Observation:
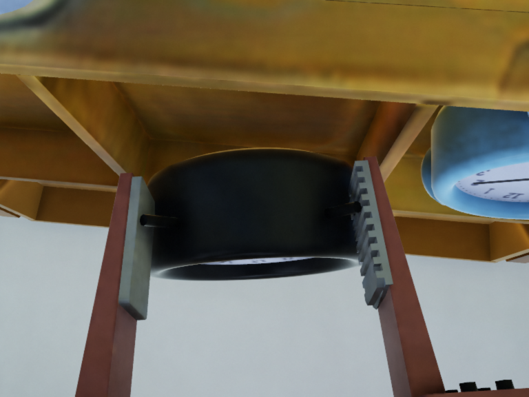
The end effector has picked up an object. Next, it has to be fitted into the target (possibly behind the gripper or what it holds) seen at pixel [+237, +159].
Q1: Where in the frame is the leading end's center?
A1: (253, 179)

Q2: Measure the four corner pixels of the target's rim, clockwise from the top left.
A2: (32, 75), (419, 103), (355, 206), (141, 188)

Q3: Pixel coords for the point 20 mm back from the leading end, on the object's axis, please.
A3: (255, 227)

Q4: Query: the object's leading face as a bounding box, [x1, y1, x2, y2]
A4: [155, 144, 348, 202]

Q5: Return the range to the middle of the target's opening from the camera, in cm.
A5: 20.1 cm

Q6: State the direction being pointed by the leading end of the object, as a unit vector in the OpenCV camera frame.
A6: [-0.06, -0.97, 0.25]

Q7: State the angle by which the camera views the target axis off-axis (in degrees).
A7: 69

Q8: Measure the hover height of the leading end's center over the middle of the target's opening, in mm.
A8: 12

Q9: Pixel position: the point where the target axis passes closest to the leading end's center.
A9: (234, 184)

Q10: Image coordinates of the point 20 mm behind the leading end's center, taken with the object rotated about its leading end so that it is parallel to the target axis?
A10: (247, 226)

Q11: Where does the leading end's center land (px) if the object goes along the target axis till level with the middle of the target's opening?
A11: (256, 152)

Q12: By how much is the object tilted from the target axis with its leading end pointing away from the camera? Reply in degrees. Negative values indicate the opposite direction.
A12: -1

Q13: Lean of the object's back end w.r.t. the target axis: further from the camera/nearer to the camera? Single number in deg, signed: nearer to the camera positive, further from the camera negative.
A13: -1

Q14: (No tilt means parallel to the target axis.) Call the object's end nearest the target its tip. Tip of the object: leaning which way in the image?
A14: Left

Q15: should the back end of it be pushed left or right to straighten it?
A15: left

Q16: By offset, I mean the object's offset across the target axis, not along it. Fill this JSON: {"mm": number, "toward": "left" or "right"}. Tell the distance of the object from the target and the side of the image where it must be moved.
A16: {"mm": 7, "toward": "left"}

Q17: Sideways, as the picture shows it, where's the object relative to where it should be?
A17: Too far right

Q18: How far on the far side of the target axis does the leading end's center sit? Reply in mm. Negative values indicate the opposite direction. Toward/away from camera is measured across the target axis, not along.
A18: -10

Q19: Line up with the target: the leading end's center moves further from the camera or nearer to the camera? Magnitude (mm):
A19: 10 mm further
